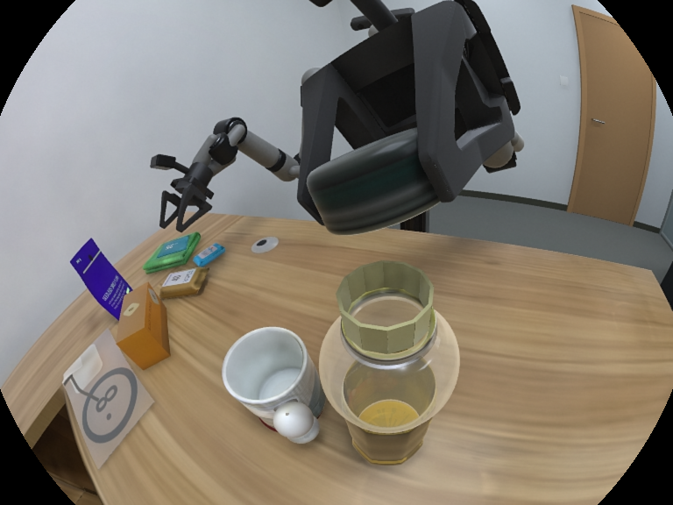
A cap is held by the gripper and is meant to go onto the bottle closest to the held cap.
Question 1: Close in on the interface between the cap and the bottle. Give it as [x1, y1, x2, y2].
[190, 110, 480, 400]
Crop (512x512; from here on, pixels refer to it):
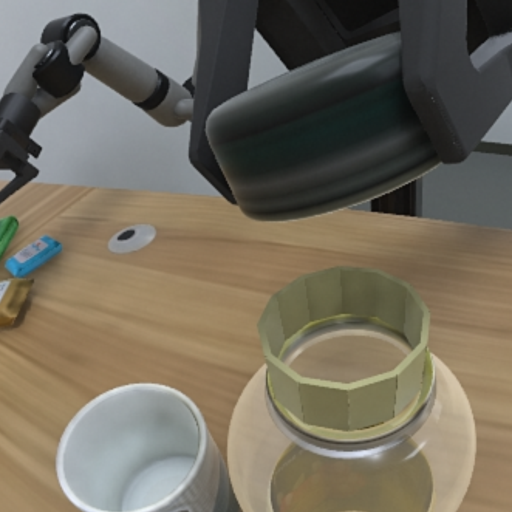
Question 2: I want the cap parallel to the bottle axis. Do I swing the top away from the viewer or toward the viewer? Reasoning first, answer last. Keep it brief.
If it were straight, the cap would be seen about 66° from end-on
It's seen about 75° from end-on
Its top leans 75 - 66 = 9° away from the viewer, so its bottom points toward the viewer
=> toward
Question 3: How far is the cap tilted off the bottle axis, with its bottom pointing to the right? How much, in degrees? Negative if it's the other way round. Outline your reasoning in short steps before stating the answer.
Bottom at [351, 162]
10 mm back along its center line: [330, 109]
If it were straight, that would be at [346, 107]
The difference has a component of 16.7 px to the left
At about 6.0 px/mm, that's 16.7 / 6.0 = 2.8 mm
Its top leans asin(2.8 / 10) = 16° that way, so its bottom points to the right
=> 16
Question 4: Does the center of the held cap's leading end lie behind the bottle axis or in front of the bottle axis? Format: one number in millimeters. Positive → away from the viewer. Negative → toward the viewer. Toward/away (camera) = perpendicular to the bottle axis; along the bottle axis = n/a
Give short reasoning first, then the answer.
Bottom at [351, 162], bottle at [344, 319]
Gap along the axis ≈ 31.6 mm
Pushed straight on, it lands at [359, 299]
Its miss has a component of 18.6 px away from the viewer
Scale that way ≈ 3.27 px/mm
Offset = 18.6 / 3.27 = 5.7 mm
=> 5.7
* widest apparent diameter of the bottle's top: 172 px
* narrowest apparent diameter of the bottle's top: 121 px
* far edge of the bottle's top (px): [342, 265]
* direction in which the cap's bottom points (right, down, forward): [0.41, 0.84, 0.36]
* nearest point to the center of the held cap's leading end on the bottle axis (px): [332, 178]
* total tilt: 18°
